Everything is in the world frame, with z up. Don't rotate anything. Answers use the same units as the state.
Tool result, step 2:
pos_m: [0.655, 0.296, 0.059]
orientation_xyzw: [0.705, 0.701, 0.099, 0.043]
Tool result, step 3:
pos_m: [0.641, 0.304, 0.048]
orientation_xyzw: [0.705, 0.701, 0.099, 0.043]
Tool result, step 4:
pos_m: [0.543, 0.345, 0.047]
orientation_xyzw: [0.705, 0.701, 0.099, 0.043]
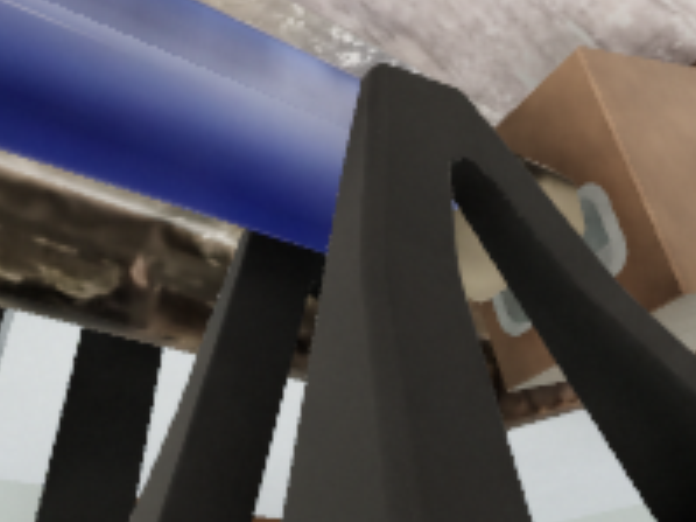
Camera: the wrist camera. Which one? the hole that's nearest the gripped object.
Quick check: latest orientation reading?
[0.705, 0.701, 0.099, 0.043]
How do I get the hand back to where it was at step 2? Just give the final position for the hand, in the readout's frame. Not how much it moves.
[0.655, 0.296, 0.059]
